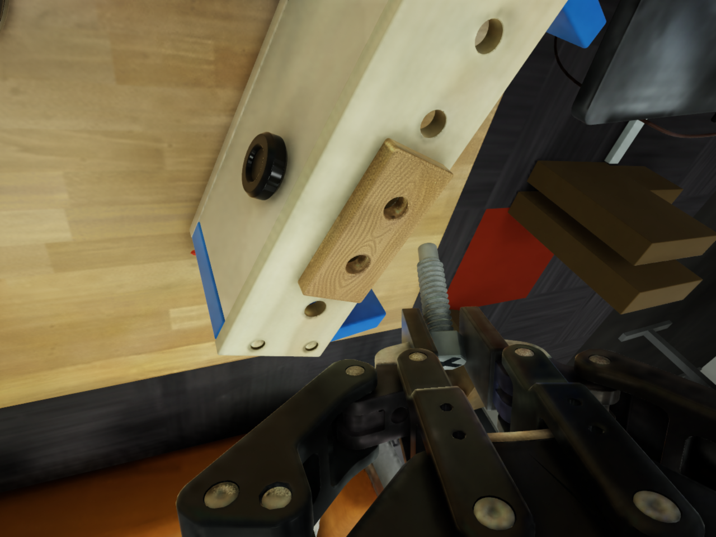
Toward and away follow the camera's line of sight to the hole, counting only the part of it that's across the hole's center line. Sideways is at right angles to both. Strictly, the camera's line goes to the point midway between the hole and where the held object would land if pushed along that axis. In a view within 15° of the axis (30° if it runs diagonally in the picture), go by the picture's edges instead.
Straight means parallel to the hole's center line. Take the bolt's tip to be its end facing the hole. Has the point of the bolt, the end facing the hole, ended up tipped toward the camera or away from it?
Toward the camera
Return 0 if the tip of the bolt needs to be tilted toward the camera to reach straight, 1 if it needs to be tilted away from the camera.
1
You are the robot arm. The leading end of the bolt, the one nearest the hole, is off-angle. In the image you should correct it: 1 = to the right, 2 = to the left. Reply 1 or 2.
2
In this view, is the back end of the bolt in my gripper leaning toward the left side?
Yes
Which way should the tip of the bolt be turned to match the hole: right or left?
Left
